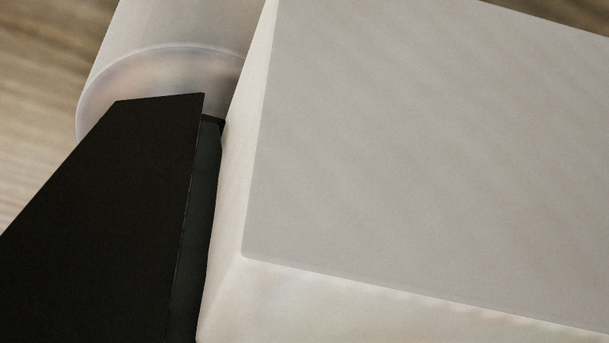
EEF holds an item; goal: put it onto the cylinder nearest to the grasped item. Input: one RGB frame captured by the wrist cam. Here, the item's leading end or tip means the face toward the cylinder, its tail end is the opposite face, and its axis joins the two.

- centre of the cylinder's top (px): (197, 148)
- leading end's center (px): (337, 192)
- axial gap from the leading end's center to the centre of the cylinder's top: 5.3 mm
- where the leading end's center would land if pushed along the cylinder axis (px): (337, 160)
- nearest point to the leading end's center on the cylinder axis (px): (191, 179)
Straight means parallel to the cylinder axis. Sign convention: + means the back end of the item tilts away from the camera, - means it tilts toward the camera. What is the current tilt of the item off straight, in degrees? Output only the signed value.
+9
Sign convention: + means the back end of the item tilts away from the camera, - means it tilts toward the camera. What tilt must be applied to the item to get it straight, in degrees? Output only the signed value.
-9
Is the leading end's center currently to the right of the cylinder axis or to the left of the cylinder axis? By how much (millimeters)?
16.8 mm right
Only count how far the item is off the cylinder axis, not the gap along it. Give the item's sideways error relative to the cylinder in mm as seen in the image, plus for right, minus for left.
+16.8 mm
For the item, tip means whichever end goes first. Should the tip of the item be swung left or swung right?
It should be swung left.
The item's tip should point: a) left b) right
a
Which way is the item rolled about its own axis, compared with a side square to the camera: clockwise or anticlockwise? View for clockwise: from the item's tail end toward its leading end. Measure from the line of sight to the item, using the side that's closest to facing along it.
clockwise
